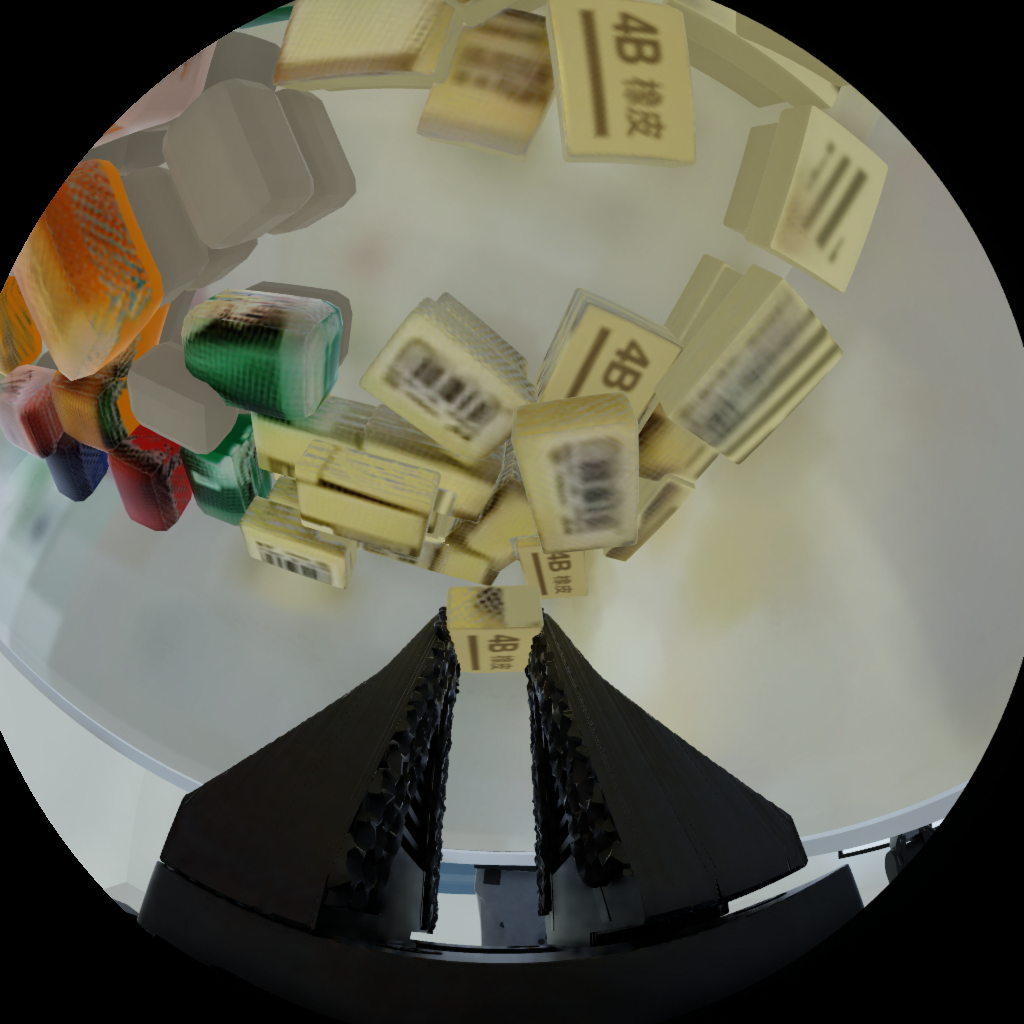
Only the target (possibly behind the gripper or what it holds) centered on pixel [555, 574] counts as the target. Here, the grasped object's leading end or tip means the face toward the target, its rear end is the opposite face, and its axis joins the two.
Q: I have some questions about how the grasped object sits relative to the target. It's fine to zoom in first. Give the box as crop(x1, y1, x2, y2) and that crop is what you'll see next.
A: crop(360, 420, 660, 720)
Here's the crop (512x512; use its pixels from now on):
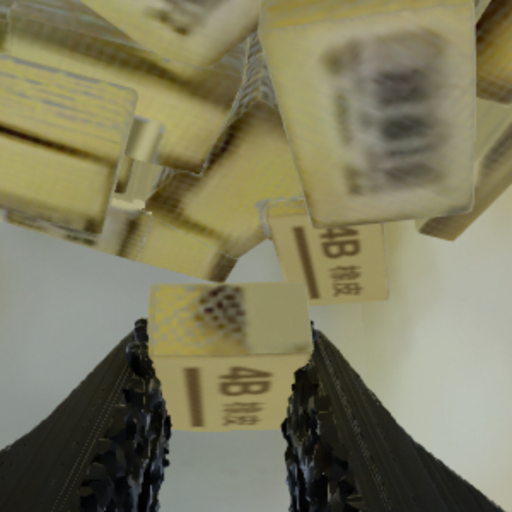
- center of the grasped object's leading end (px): (226, 333)
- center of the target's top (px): (333, 263)
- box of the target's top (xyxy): [262, 205, 391, 309]
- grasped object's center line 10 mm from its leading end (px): (229, 393)
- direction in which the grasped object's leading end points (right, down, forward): [-0.06, -0.75, 0.66]
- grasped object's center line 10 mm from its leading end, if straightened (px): (221, 392)
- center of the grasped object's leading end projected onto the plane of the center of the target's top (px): (233, 259)
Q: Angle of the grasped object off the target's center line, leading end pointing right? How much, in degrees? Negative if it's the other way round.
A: -6
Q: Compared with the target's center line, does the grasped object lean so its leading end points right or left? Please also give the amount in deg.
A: 6 deg left
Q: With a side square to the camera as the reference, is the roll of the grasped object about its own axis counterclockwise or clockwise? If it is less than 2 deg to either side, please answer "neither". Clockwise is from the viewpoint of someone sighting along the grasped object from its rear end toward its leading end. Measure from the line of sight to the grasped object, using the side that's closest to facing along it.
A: neither
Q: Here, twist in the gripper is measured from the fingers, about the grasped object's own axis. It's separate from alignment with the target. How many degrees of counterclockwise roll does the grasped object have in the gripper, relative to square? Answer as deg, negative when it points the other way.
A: 0
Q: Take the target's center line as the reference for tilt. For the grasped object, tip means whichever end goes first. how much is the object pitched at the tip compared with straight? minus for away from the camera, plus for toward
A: +2°
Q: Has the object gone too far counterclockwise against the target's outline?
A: No
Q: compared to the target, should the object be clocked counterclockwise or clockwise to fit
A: counterclockwise
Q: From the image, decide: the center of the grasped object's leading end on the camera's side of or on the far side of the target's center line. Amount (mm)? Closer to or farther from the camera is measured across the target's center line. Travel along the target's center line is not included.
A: 0.3 mm to the camera's side
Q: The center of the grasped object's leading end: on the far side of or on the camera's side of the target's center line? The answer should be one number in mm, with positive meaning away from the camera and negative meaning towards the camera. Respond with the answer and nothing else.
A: -0.3
